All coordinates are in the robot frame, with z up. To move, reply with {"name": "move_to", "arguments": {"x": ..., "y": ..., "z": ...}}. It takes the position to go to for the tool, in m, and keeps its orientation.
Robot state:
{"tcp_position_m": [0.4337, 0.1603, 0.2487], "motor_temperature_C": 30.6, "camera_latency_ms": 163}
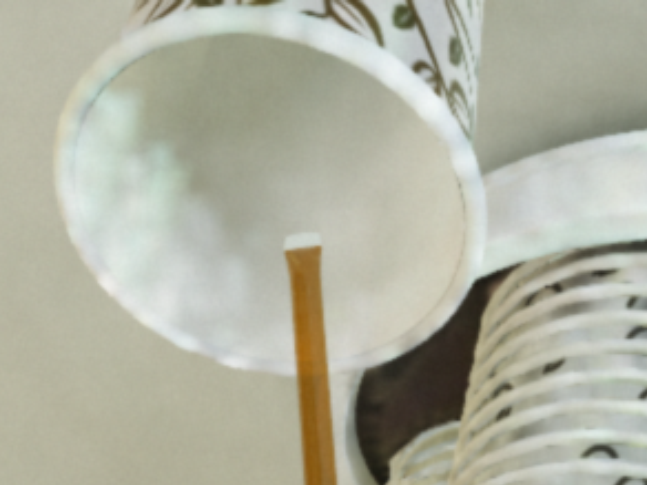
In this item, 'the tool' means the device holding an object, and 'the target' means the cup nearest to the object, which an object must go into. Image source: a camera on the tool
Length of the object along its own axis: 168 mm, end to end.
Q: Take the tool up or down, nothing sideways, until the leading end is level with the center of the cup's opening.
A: {"name": "move_to", "arguments": {"x": 0.4337, "y": 0.1603, "z": 0.2449}}
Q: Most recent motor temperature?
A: 30.6 C
